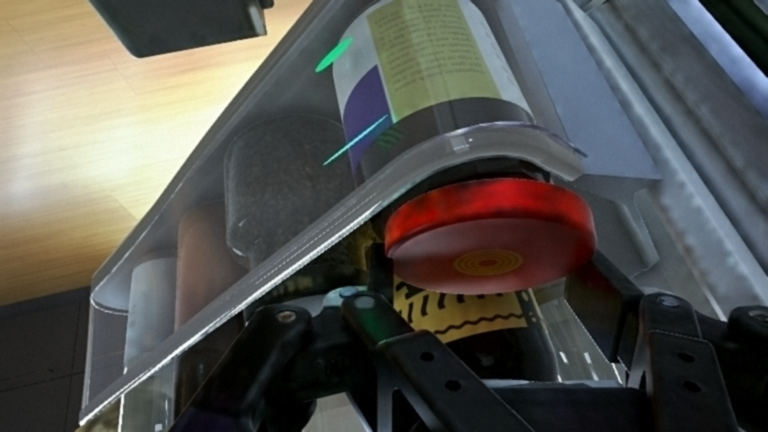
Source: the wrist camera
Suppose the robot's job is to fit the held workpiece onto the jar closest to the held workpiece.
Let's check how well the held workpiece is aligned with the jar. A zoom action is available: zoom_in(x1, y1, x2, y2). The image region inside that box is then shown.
zoom_in(310, 0, 640, 330)
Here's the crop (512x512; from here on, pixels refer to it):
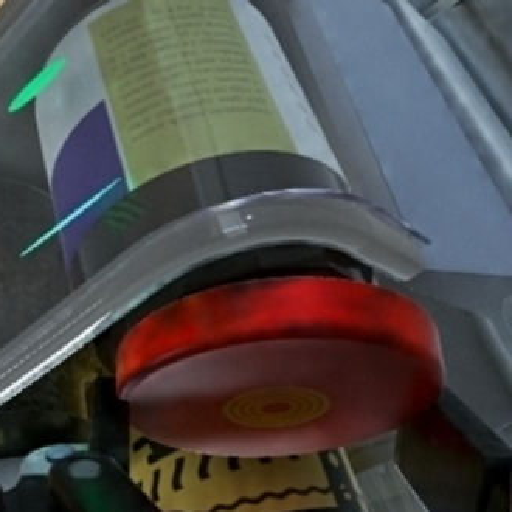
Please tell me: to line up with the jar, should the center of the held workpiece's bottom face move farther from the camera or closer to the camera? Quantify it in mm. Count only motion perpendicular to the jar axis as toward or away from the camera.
6 mm farther
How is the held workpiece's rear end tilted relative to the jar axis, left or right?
Left
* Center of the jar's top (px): [242, 347]
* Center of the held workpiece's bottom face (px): [270, 358]
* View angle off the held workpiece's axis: 65°
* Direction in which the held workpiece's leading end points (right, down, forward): [0.01, -0.88, 0.47]
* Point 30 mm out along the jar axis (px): [286, 474]
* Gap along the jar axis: 8 mm
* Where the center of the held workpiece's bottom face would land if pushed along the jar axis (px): [259, 327]
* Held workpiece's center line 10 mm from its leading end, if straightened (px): [286, 401]
